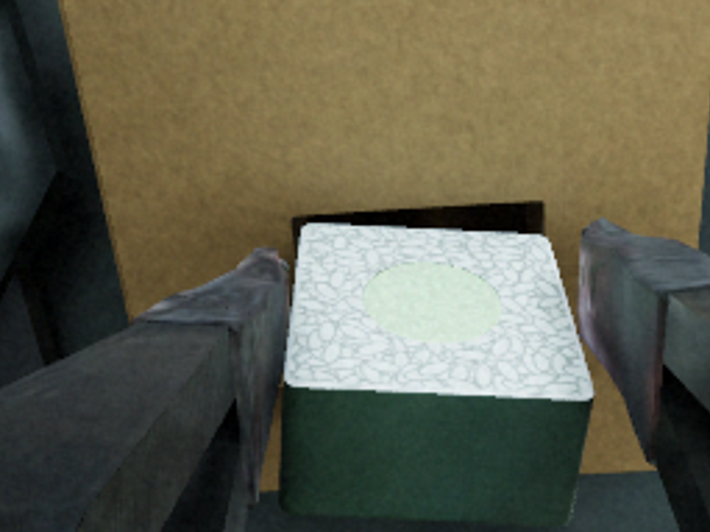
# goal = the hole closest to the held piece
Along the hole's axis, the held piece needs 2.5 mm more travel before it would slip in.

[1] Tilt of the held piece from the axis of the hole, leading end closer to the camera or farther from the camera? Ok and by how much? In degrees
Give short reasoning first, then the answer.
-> Leading end at (419, 286)
30 mm back along its center line: (429, 420)
If it were straight, that would be at (428, 429)
The difference has a component of 8.7 px closer to the camera
At about 5.84 px/mm, that's 8.7 / 5.84 = 1.5 mm
Its tail end leans asin(1.5 / 30) = 3° that way, so its leading end points farther from the camera
So: farther, 3°
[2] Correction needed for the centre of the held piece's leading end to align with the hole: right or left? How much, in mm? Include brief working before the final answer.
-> Leading end at (419, 286), hole at (420, 268)
Gap along the axis ≈ 2.5 mm
Pushed straight in, it lands at (419, 276)
Its miss has a component of 2.0 px left
Scale that way ≈ 6.54 px/mm
Offset = 2.0 / 6.54 = 0.3 mm
So: right, 0.3 mm
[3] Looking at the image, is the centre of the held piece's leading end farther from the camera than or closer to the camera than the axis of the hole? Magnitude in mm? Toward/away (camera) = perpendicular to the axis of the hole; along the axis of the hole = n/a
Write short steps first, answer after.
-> Leading end at (419, 286), hole at (420, 268)
Gap along the axis ≈ 2.5 mm
Pushed straight in, it lands at (419, 276)
Its miss has a component of 8.2 px farther from the camera
Scale that way ≈ 5.3 px/mm
Offset = 8.2 / 5.3 = 1.5 mm
So: farther, 1.5 mm
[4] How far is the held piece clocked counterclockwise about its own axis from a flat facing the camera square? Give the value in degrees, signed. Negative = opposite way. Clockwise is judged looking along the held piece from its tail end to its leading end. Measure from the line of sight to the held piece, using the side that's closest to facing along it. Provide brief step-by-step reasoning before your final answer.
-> Across its leading end, its midline runs from (299, 280) to (538, 292)
Square to the camera, that would run from (300, 294) to (539, 278)
So it's rolled about 8° clockwise
So: -8
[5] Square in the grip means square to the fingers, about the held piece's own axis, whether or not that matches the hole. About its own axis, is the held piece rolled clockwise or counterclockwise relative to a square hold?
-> clockwise
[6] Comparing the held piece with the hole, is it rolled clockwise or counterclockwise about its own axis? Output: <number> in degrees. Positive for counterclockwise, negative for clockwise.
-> -8
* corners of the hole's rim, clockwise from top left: (289, 215), (544, 200), (543, 318), (304, 332)
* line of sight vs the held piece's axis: 34°
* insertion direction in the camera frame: [-0.01, -0.48, 0.88]
